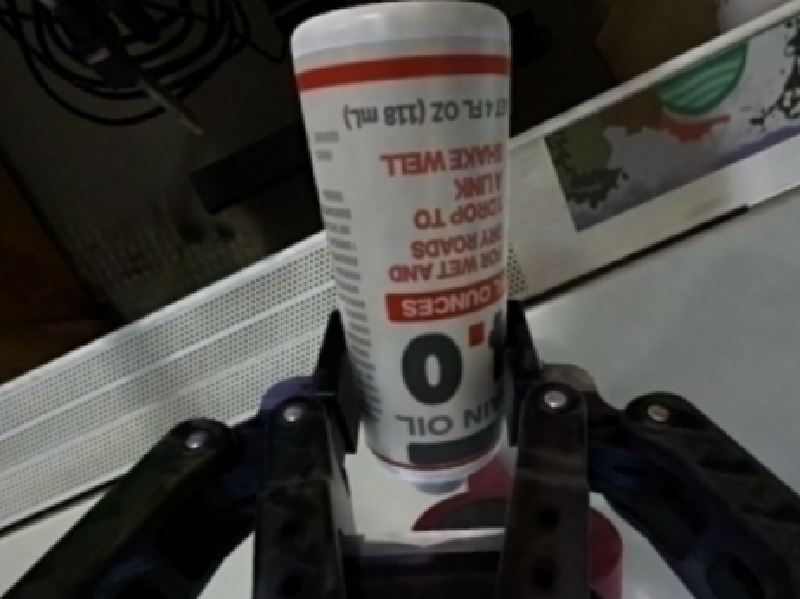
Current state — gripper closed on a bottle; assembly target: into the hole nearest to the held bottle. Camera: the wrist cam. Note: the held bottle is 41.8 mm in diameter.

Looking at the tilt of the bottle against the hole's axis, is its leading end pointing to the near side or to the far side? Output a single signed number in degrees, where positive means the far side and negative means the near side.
20
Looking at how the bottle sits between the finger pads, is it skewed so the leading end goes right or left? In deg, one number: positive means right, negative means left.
0
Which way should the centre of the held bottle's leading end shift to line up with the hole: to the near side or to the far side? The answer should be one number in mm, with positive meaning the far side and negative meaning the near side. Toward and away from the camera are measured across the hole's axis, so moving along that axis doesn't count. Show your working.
Leading end at (438, 474), hole at (511, 529)
Gap along the axis ≈ 19.6 mm
Pushed straight in, it lands at (441, 529)
Its miss has a component of 1.0 px to the far side
Scale that way ≈ 1.57 px/mm
Offset = 1.0 / 1.57 = 0.6 mm
Final answer: -0.6
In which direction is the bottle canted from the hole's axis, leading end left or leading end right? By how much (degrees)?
1° left
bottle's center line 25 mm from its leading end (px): (432, 410)
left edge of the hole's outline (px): (446, 530)
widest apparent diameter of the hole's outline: 134 px
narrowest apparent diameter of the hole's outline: 69 px
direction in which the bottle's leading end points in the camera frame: [0.07, 0.85, 0.52]
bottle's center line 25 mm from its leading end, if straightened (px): (433, 399)
